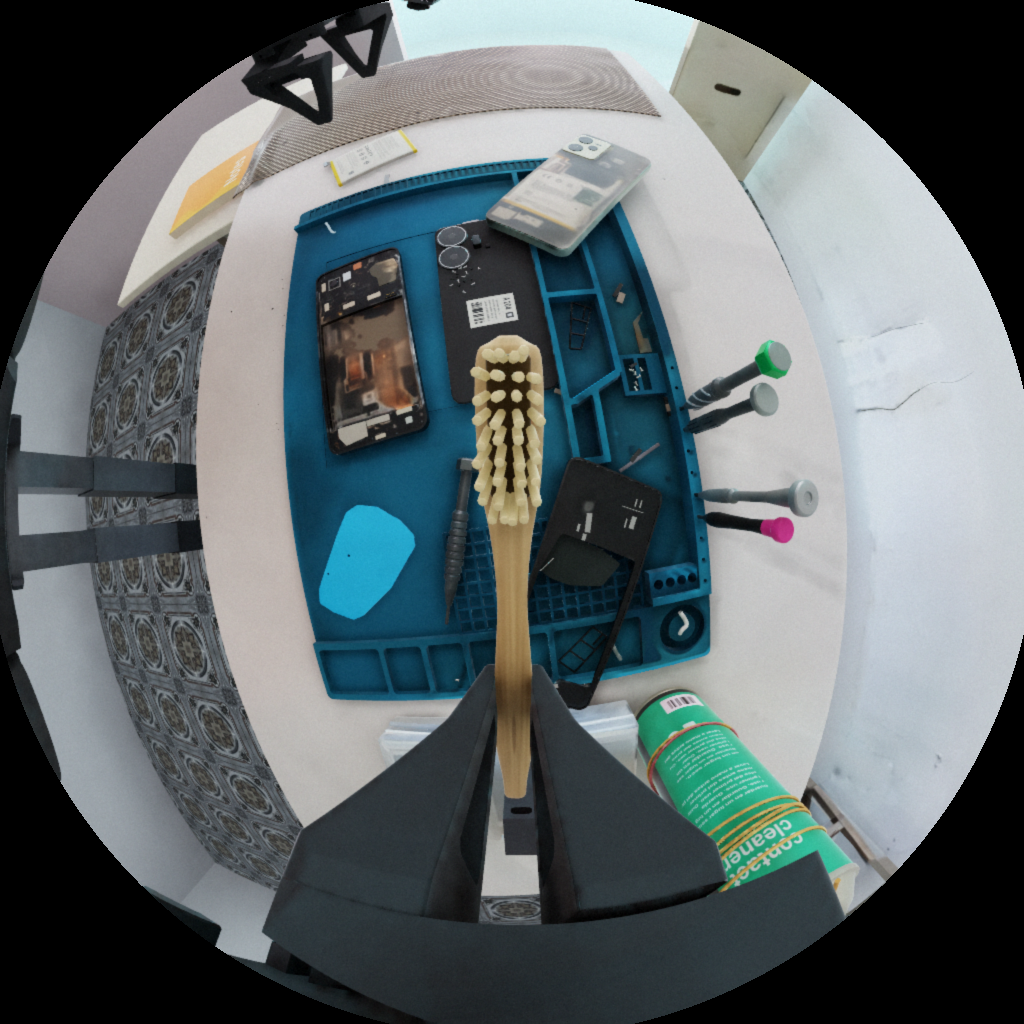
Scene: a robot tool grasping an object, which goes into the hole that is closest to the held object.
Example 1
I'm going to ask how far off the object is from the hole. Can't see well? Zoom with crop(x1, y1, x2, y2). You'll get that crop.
crop(460, 730, 610, 880)
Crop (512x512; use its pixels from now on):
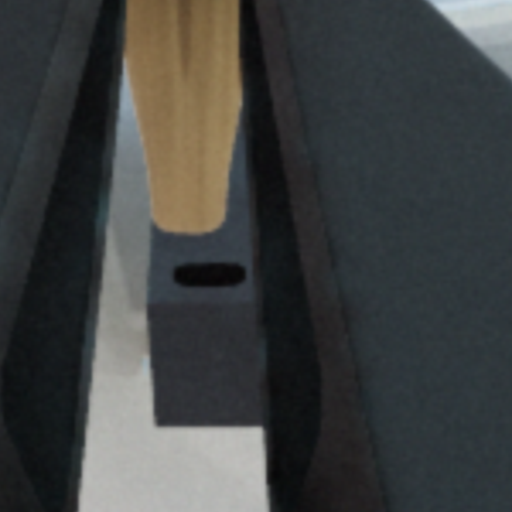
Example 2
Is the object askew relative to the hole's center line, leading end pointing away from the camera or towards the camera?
Away
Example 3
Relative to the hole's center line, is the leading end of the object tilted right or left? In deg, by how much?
Left, 1°
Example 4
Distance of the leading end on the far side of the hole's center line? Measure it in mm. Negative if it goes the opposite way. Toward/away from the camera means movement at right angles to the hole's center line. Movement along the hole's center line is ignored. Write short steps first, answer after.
Leading end at (188, 226), hole at (209, 274)
Gap along the axis ≈ 21.9 mm
Pushed straight in, it lands at (192, 315)
Its miss has a component of 39.9 px towards the camera
Scale that way ≈ 4.38 px/mm
Offset = 39.9 / 4.38 = 9.1 mm
Answer: -9.1
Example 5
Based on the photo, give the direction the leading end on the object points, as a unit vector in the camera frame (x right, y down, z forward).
[0.01, 0.89, 0.45]
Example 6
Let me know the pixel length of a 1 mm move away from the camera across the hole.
4.3
